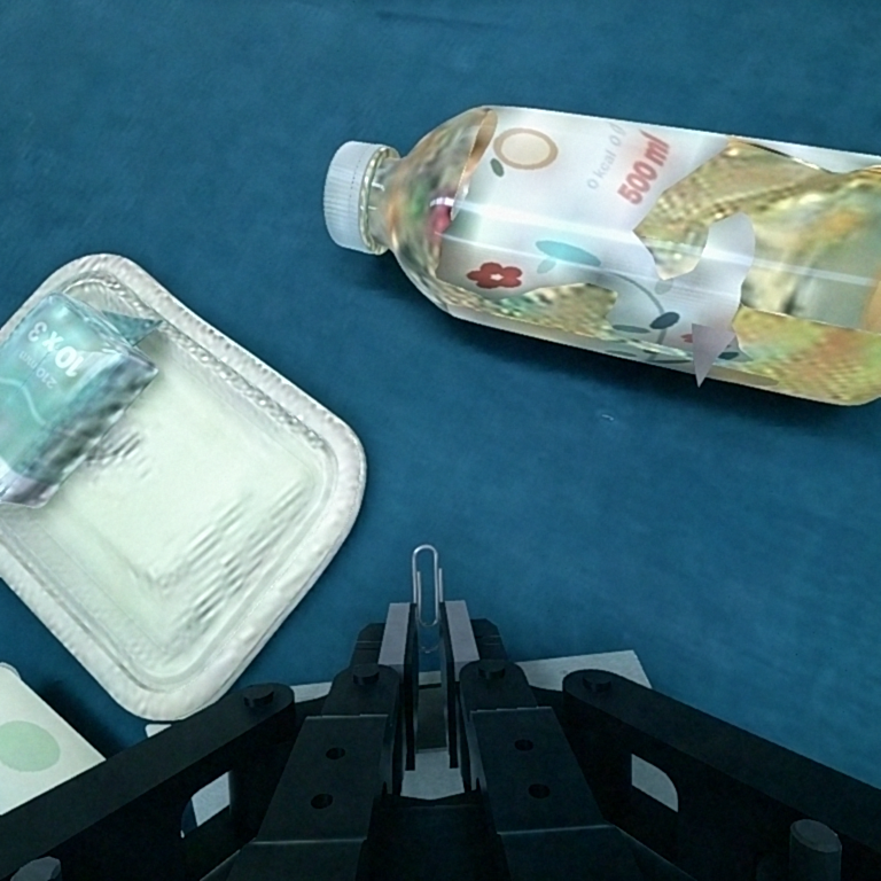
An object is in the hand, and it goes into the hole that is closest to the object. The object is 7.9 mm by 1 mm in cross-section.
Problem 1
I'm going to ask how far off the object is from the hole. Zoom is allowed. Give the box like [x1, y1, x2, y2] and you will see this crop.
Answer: [320, 500, 560, 740]
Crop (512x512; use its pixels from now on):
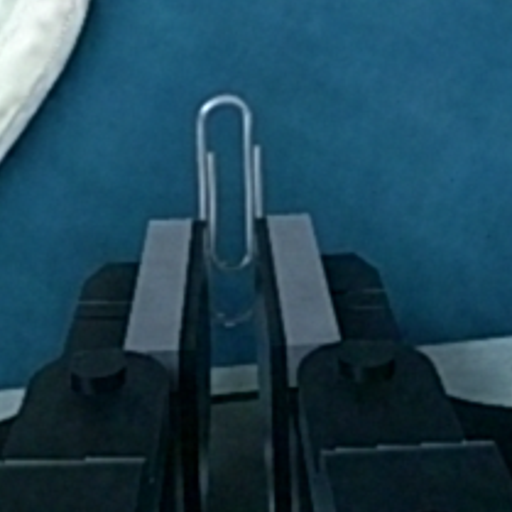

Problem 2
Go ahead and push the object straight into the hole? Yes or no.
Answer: No. Swing the object's tail end 8° left, pivoting on its leading end. Turn it 25° clockwise, as seen from its tail end. Shift the object 2.4 mm left and 4.8 mm to the far side. Then slide it straight in.

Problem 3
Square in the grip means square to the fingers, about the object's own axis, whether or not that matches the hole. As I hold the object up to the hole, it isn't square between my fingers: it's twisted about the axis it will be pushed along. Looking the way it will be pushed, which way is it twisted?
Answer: Counterclockwise

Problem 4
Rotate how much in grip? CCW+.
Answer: -17°

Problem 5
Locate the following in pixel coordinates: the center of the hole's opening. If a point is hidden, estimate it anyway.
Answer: (228,397)

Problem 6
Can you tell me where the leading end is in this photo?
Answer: (235,323)

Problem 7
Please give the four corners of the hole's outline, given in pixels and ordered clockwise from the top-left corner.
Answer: (194,396), (265,389), (263,399), (191,406)

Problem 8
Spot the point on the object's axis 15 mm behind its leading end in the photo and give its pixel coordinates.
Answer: (231,204)

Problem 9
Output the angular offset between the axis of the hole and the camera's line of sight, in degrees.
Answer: 62°

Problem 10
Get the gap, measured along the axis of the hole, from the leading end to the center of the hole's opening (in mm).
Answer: 11.6 mm

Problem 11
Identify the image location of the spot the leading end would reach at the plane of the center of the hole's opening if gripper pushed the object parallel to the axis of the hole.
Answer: (250,413)

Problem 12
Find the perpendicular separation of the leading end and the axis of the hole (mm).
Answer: 5.4 mm
